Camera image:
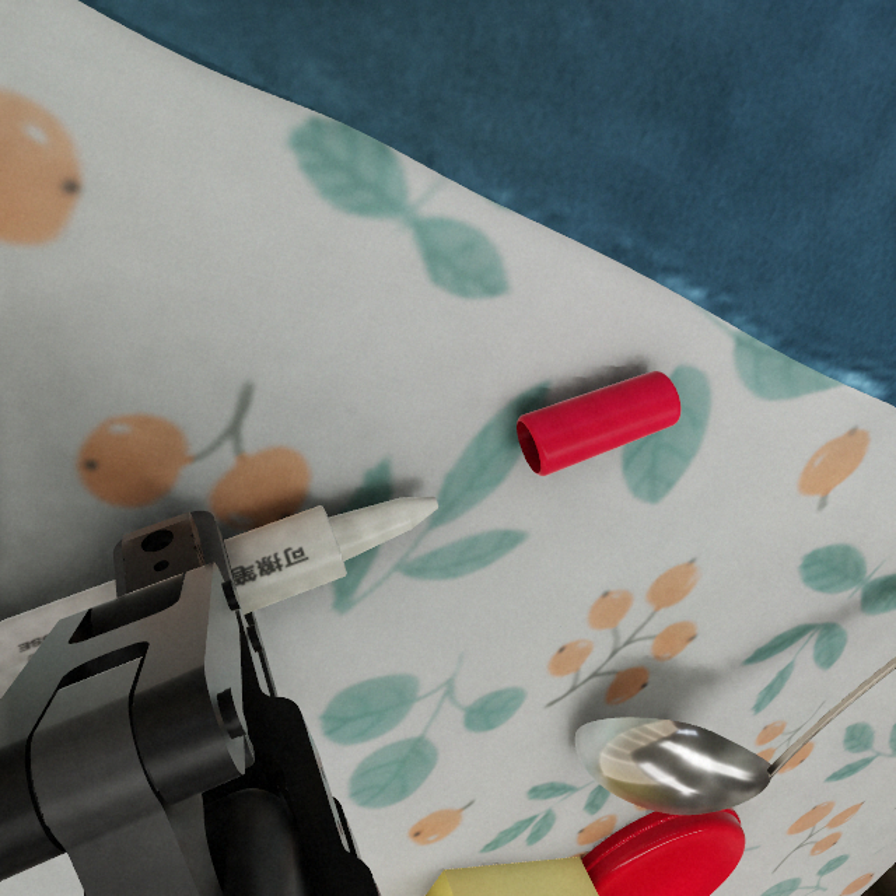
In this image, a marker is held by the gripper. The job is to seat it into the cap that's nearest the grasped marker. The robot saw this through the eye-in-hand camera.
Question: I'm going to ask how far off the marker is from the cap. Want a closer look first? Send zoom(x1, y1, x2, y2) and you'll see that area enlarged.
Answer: zoom(300, 330, 620, 650)
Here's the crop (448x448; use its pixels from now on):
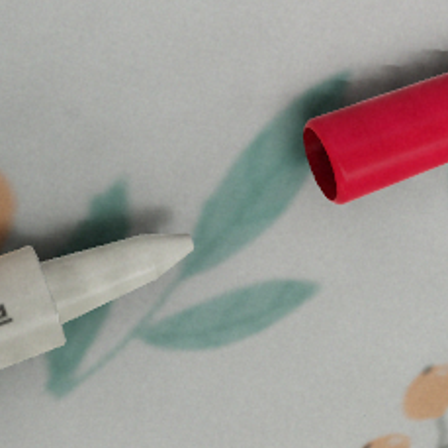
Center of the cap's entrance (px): [319, 164]
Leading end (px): [191, 240]
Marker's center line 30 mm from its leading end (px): [25, 302]
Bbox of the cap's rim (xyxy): [303, 127, 336, 200]
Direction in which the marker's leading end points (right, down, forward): [0.92, -0.33, 0.22]
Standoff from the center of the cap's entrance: 24.5 mm
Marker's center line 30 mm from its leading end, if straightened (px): [25, 302]
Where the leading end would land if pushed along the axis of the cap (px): [319, 193]
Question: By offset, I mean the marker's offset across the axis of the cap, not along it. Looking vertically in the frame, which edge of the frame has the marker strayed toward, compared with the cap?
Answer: The bottom edge
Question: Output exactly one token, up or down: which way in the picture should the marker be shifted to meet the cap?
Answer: up
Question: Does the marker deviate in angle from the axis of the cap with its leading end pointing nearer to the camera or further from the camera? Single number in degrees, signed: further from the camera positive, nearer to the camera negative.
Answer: 3
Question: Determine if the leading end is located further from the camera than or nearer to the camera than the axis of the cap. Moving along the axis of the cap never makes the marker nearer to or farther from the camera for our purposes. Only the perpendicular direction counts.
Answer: Further
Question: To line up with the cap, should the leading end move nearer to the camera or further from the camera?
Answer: Nearer
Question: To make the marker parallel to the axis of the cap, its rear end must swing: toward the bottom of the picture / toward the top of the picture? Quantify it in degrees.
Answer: 0°
